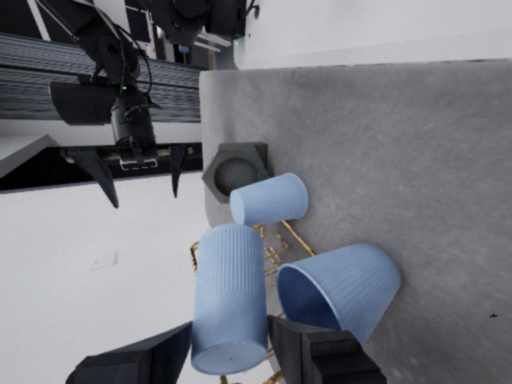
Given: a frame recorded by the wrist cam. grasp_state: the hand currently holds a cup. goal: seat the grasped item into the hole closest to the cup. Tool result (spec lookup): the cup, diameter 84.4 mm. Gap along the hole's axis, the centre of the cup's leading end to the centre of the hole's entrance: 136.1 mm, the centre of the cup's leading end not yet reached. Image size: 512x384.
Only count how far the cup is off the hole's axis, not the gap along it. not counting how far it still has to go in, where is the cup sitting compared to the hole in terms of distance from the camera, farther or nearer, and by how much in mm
farther, 34.5 mm

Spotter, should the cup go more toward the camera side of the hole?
Yes

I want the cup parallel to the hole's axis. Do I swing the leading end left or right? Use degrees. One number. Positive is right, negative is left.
0.5
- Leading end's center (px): (231, 249)
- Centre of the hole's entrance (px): (236, 179)
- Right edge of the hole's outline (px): (259, 179)
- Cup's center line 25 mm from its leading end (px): (231, 265)
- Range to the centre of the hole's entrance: 32.0 cm
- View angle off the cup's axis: 45.9°
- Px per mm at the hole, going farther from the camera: 0.5
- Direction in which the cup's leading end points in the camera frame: [-0.12, -0.46, 0.88]
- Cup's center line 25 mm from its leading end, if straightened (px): (231, 266)
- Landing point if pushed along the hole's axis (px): (232, 194)
